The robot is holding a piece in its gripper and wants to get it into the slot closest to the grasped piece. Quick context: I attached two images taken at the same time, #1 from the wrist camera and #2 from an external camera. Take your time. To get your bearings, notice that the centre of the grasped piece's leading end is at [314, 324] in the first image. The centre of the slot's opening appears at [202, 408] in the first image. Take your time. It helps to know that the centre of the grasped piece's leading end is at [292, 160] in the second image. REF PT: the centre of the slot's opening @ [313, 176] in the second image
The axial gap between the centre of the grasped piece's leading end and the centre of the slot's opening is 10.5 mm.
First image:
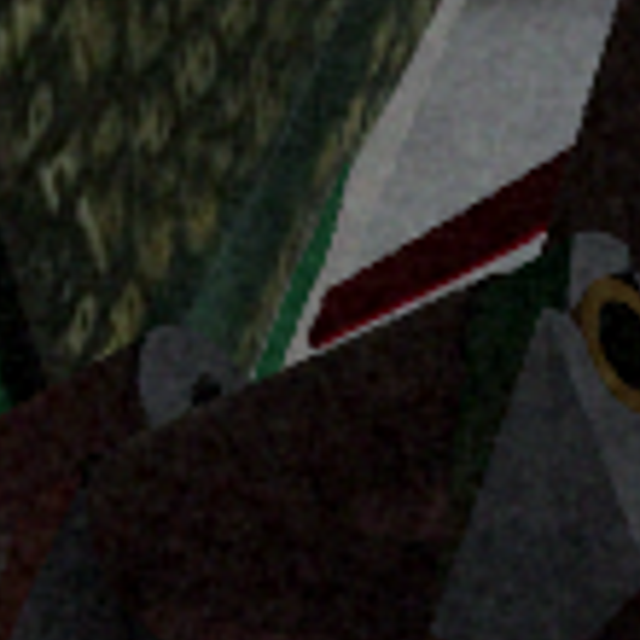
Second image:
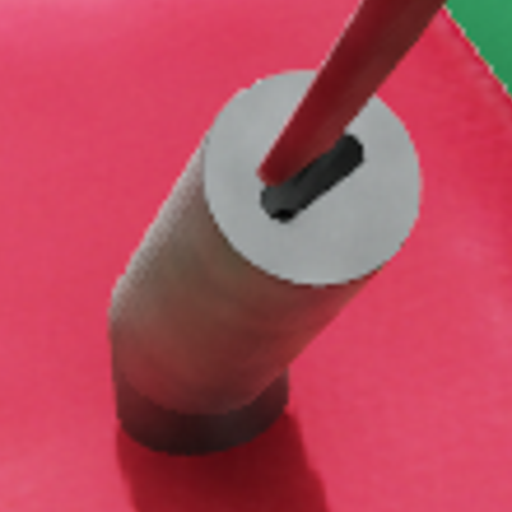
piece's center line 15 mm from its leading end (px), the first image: [463, 241]
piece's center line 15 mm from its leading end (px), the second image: [348, 82]
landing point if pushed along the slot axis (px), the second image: [258, 207]
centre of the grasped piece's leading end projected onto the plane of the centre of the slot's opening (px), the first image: [217, 376]
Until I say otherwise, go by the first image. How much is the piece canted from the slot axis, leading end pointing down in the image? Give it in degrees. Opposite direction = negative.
0
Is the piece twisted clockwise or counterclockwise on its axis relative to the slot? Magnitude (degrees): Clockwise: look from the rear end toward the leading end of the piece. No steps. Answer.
0°
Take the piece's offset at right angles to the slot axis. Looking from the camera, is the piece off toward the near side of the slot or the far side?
Far side
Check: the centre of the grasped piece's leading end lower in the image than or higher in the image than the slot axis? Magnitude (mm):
2 mm higher
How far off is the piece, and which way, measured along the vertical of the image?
2 mm toward the top
